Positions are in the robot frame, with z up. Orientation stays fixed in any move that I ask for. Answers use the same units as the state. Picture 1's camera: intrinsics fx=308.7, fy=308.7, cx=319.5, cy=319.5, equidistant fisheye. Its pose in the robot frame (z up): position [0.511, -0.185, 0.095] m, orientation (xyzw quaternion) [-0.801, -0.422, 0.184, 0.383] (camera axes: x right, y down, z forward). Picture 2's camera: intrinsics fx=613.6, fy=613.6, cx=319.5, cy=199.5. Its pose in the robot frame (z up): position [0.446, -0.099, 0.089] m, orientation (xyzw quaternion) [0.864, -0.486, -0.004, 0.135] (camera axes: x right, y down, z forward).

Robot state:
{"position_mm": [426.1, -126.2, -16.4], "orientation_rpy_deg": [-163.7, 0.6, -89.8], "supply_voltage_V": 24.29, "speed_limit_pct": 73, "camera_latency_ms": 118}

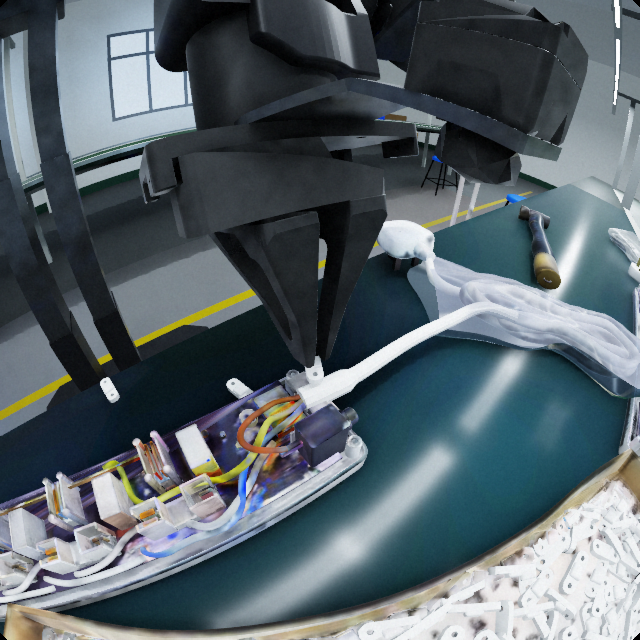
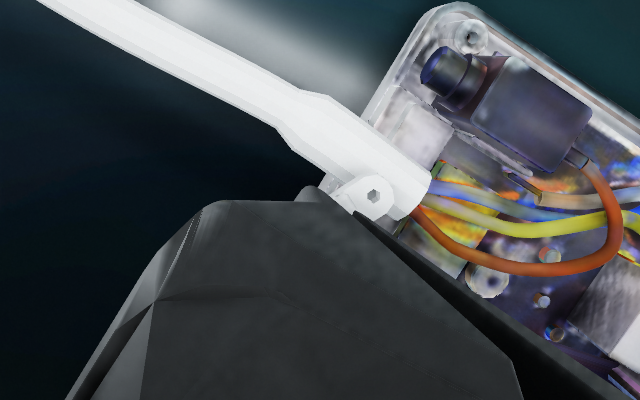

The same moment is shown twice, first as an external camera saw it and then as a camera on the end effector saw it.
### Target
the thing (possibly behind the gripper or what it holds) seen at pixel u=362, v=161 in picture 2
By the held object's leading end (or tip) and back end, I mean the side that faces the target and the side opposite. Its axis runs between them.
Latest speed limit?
73%
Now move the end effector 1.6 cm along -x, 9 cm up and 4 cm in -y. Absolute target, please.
[410.1, -166.2, 73.6]
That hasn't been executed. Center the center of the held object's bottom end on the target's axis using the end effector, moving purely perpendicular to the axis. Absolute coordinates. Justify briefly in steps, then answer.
Now at [426.1, -126.2, -16.4]
Move by [10.5, 0.9, 0.0]
x: 426.1 + 10.5 = 436.6
y: -126.2 + 0.9 = -125.3
z: -16.4 + 0.0 = -16.4
Answer: [436.6, -125.3, -16.4]
